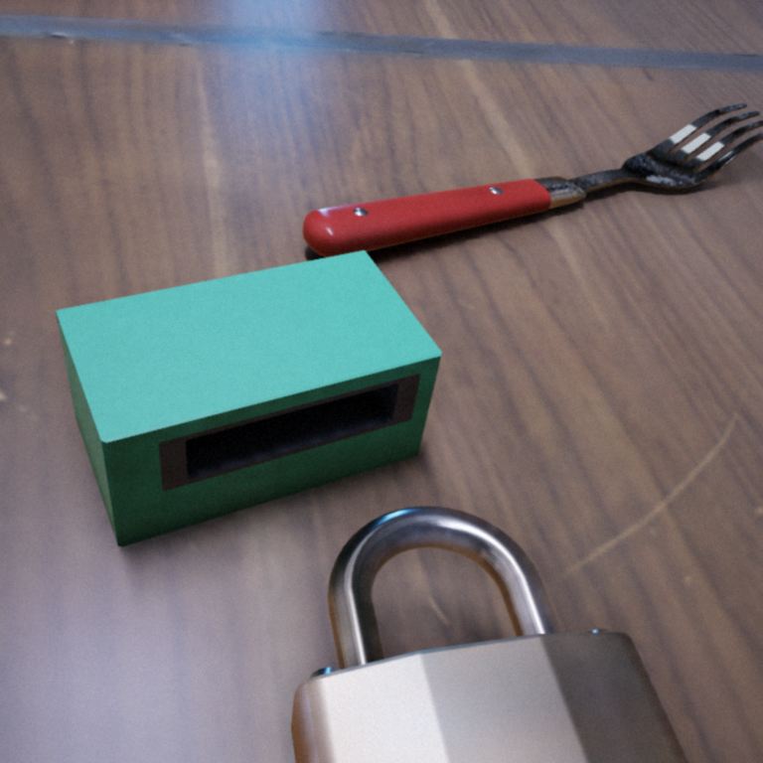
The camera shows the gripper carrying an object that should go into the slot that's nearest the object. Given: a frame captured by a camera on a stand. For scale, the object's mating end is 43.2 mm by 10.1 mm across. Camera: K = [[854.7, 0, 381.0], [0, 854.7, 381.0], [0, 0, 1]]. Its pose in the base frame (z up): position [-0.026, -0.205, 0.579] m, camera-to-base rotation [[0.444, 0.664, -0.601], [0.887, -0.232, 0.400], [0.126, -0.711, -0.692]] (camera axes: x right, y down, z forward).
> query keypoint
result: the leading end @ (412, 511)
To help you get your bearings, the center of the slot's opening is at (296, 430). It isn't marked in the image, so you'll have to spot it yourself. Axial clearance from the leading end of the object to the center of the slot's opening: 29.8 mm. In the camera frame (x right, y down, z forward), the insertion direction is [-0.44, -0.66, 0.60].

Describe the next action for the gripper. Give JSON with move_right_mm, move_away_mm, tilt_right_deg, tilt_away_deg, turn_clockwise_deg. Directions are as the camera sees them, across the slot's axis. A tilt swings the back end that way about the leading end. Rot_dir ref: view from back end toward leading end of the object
{"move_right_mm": -11.1, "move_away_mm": 1.7, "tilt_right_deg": 13, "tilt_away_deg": 7, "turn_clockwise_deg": 0}

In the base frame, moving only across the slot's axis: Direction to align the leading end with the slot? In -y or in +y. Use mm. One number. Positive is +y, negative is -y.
-9

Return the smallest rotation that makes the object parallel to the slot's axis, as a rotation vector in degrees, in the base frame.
[0, 1, 15]

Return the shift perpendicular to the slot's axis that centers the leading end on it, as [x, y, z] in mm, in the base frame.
[0.0, -9.5, -6.1]

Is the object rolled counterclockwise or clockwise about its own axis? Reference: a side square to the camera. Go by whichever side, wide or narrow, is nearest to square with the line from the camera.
Clockwise
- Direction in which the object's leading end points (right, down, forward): [-0.21, -0.69, 0.70]
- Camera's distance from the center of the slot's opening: 17.1 cm
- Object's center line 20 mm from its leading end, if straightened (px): (469, 603)
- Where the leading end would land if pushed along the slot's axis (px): (342, 397)
